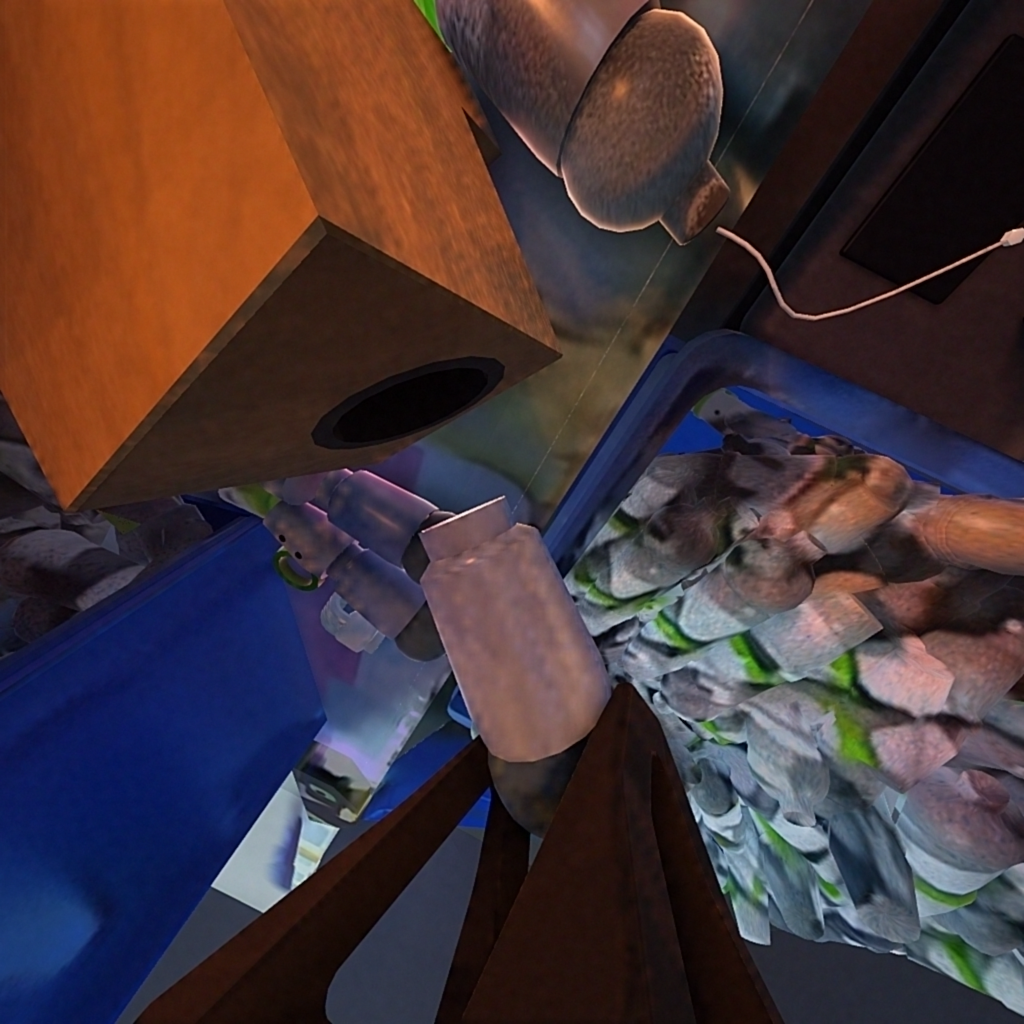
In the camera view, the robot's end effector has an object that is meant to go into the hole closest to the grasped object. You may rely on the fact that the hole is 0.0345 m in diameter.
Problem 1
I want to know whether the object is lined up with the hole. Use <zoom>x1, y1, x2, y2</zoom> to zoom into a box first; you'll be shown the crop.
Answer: <zoom>190, 250, 820, 880</zoom>
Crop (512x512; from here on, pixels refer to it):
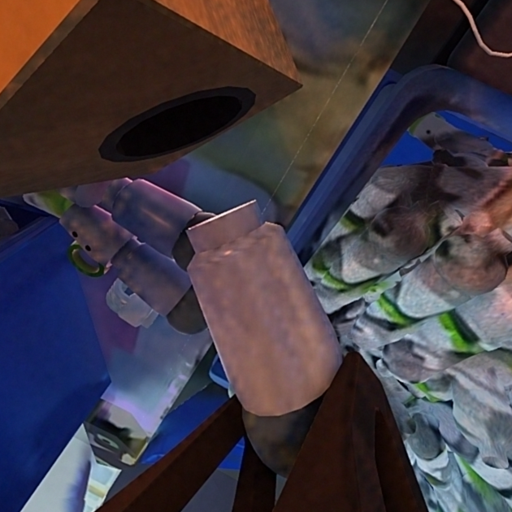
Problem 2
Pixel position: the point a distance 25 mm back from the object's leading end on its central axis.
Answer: [255, 292]
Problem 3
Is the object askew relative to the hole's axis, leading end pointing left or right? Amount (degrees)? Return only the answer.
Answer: 0 degrees
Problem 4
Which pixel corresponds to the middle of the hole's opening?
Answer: [182, 129]
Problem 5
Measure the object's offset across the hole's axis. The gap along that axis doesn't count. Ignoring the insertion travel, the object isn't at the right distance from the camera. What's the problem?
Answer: It's too far from the camera.
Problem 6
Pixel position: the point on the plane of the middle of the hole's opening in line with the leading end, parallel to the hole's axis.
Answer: [186, 135]
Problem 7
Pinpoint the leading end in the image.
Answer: [221, 214]
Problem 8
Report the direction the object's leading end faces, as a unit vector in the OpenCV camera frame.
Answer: [-0.39, -0.92, -0.07]
